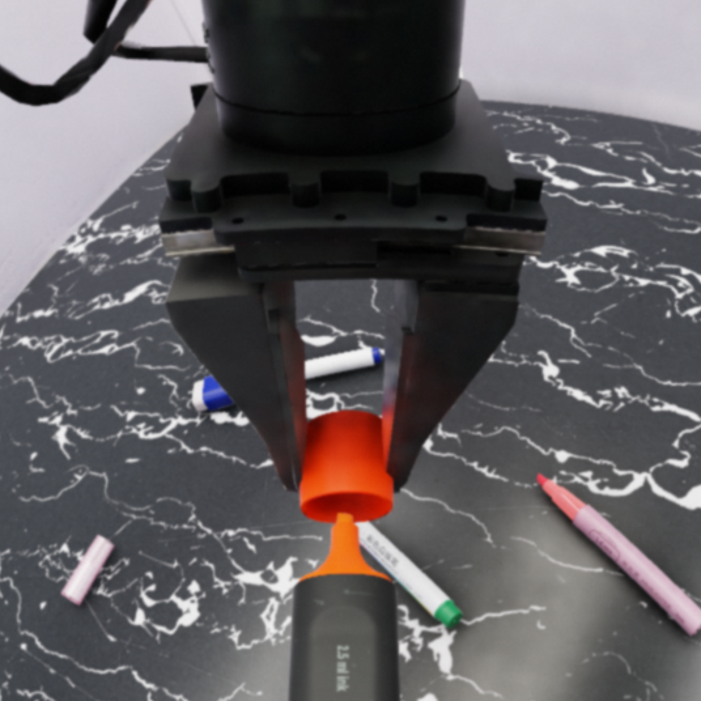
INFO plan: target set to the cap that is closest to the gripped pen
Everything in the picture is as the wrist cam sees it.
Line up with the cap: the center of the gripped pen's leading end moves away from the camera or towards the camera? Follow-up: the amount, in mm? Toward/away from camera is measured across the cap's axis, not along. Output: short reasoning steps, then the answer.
Leading end at (345, 512), cap at (346, 507)
Gap along the axis ≈ 1.6 mm
Pushed straight in, it lands at (345, 508)
Its miss has a component of 0.2 px away from the camera
Scale that way ≈ 1.94 px/mm
Offset = 0.2 / 1.94 = 0.1 mm
So: 0.1 mm towards
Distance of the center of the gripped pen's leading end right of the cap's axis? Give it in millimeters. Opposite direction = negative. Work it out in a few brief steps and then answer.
Leading end at (345, 512), cap at (346, 507)
Gap along the axis ≈ 1.6 mm
Pushed straight in, it lands at (345, 508)
Its miss has a component of 1.6 px left
Scale that way ≈ 3.48 px/mm
Offset = 1.6 / 3.48 = 0.5 mm
So: -0.5
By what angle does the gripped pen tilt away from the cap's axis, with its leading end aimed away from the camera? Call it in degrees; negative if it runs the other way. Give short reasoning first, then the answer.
If it were straight, the gripped pen would be seen about 56° from end-on
It's seen about 49° from end-on
Its rear end leans 56 - 49 = 7° towards the camera, so its leading end points away from the camera
So: 7
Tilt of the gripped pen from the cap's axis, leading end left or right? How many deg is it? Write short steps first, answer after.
Leading end at (345, 512)
50 mm back along its center line: (343, 669)
If it were straight, that would be at (345, 678)
The difference has a component of 1.4 px left
At about 4.02 px/mm, that's 1.4 / 4.02 = 0.3 mm
Its rear end leans asin(0.3 / 50) = 0° that way
So: 0°
